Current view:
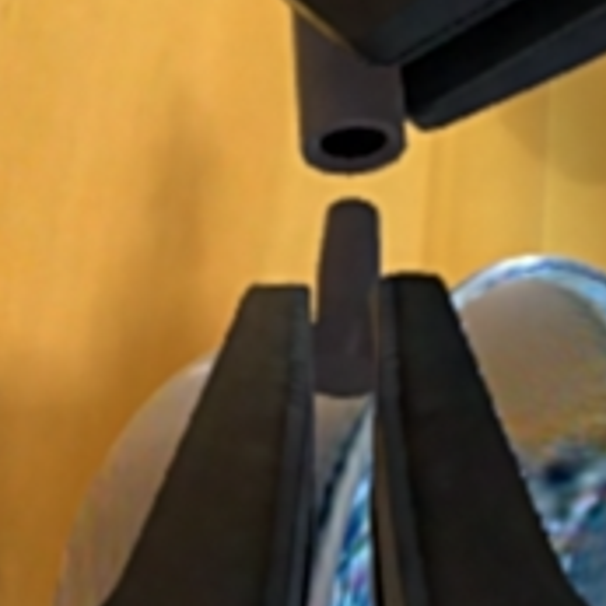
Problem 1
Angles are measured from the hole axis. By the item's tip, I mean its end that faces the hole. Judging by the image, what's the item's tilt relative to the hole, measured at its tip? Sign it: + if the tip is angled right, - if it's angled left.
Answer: 6°

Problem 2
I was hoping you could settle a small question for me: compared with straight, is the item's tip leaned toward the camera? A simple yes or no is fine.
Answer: No

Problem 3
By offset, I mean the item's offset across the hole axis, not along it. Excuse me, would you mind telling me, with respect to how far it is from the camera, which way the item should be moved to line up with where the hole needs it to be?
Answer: Nearer the camera

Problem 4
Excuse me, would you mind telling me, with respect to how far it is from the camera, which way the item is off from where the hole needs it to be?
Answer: Too far from the camera
